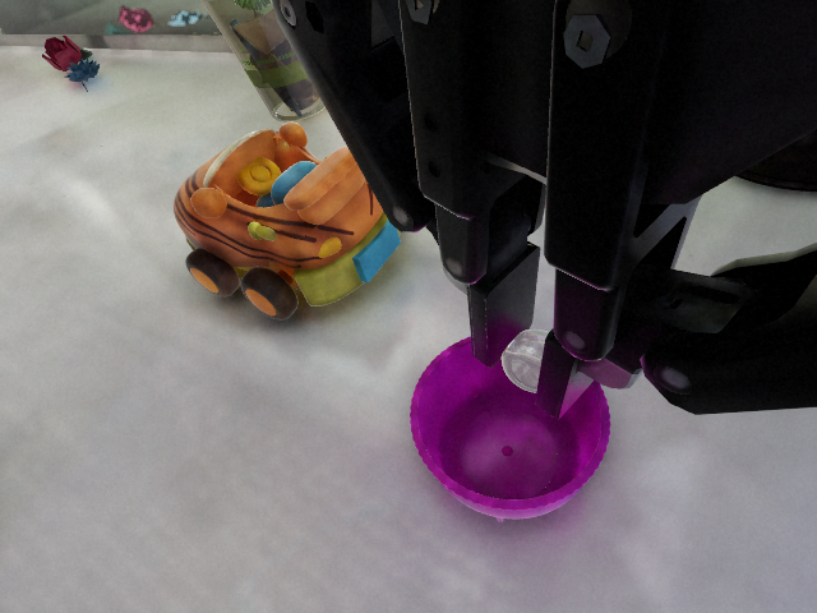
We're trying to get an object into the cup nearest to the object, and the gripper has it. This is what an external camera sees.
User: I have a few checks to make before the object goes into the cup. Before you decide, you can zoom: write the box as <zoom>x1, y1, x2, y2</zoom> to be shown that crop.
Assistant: <zoom>327, 90, 817, 580</zoom>
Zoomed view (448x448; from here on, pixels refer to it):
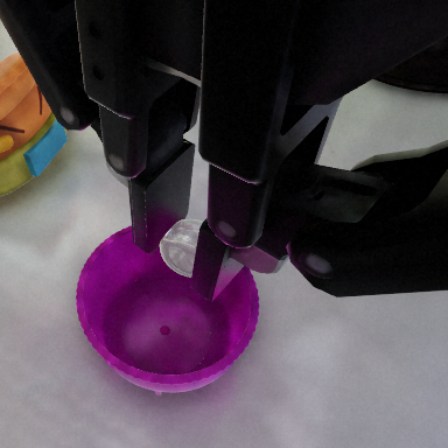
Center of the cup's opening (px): [162, 289]
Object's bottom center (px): [191, 251]
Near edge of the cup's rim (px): [160, 374]
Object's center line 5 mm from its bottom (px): [192, 243]
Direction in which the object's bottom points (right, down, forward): [0.15, 0.61, 0.77]
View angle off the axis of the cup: 28.6°
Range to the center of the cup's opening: 14.2 cm
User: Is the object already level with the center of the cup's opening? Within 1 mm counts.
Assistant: No
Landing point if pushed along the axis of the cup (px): [191, 259]
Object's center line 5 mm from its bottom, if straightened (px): [192, 242]
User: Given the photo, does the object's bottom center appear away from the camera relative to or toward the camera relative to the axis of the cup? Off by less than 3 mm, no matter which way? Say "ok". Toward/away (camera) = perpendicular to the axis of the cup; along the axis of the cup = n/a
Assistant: Away
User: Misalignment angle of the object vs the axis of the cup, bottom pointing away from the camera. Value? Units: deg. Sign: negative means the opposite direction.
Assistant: 3.0
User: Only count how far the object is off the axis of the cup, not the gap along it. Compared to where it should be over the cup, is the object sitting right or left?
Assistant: right
